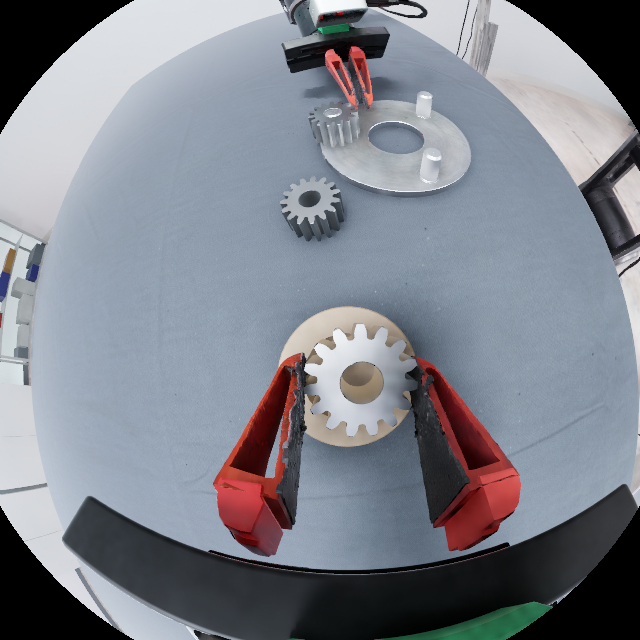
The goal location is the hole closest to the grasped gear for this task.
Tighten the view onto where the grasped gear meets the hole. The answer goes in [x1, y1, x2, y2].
[270, 270, 440, 440]
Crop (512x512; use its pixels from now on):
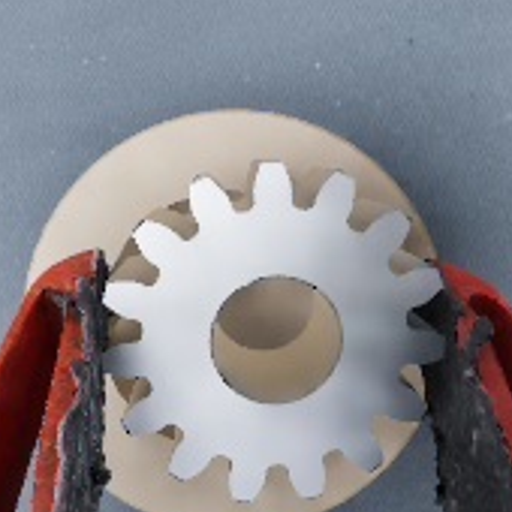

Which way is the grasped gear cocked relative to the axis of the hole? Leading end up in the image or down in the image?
Up

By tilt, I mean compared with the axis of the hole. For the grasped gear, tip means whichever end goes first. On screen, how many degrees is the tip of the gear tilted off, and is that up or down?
10°, up
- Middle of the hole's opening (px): (229, 322)
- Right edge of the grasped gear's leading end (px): (402, 294)
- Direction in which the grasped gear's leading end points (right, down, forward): [0.09, 0.01, 1.00]
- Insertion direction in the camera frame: [0.19, 0.19, 0.96]
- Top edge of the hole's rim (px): (228, 189)

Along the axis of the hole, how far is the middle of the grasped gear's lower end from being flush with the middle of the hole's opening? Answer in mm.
Can't tell exactly from nearly end-on: about 0 to 14 mm. A side view would settle it.
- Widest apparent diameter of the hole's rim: 264 px
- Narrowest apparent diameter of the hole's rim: 261 px
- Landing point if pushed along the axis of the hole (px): (266, 301)

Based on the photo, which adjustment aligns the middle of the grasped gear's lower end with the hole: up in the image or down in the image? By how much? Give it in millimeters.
Down, 3.4 mm

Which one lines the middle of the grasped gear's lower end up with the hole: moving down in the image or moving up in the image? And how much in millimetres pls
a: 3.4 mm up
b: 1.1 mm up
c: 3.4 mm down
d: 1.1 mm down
c
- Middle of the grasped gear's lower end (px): (263, 301)
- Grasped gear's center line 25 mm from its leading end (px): (276, 340)
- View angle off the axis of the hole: 5 degrees
